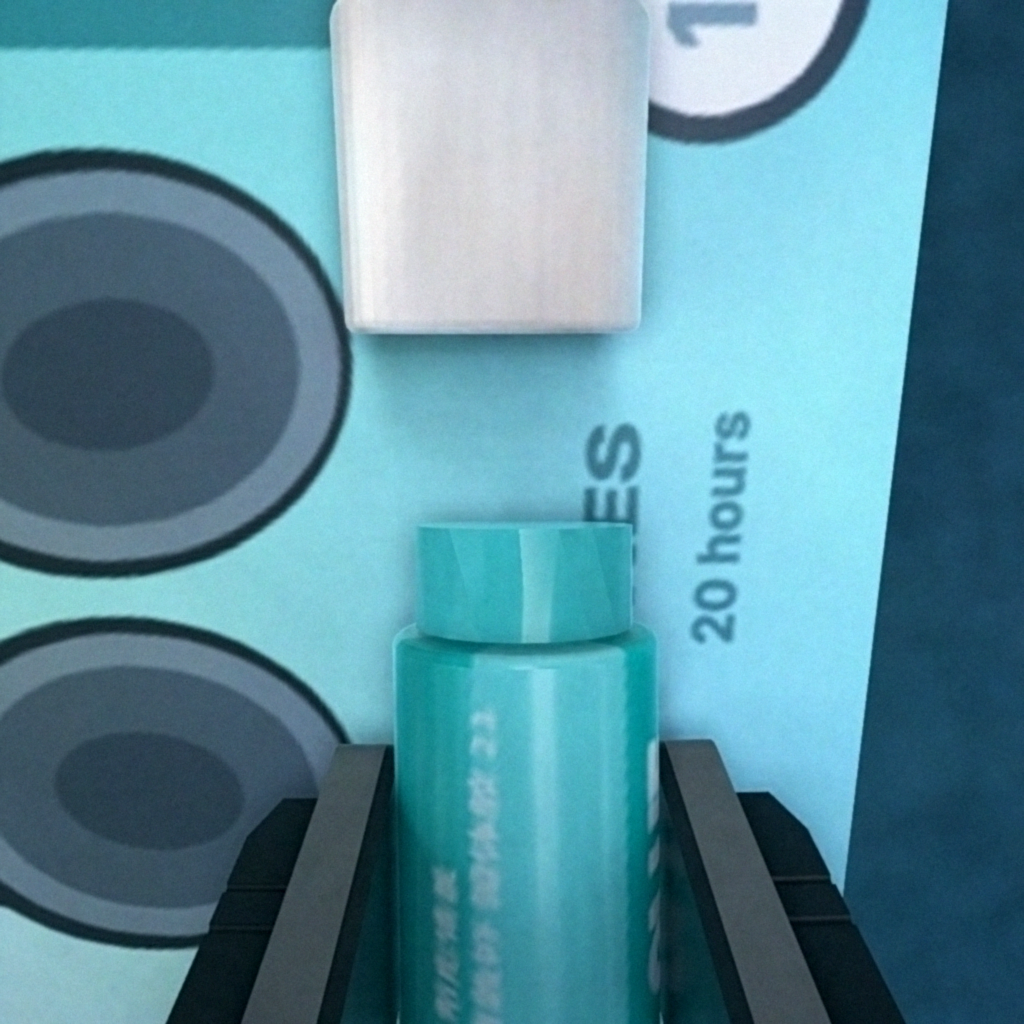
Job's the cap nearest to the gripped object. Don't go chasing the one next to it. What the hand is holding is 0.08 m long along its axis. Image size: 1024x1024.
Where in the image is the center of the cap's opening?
(493, 332)
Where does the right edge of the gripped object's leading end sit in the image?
(631, 522)
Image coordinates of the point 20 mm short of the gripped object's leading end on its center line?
(525, 728)
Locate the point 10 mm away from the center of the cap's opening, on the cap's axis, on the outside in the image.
(494, 444)
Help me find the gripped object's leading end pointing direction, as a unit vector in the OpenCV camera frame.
[-0.01, -1.00, -0.03]
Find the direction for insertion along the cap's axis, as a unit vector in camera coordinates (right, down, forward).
[0.00, -0.97, -0.23]
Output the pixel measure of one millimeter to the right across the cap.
11.2
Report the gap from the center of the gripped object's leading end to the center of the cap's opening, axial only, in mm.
18.0 mm
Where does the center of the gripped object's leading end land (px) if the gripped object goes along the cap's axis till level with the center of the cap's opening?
(523, 332)
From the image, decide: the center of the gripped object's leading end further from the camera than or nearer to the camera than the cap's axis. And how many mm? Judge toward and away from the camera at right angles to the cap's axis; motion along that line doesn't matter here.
Can't tell exactly from this view: somewhere between 6.0 mm nearer and 12.0 mm further. A closer look or another angle would help.
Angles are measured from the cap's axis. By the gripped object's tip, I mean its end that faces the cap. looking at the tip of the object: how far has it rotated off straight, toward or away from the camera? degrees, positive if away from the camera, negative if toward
+12°
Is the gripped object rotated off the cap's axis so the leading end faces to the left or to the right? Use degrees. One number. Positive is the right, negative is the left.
0
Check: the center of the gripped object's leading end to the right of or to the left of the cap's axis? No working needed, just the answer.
Right
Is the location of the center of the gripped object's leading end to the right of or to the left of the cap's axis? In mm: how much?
Right, 2.7 mm
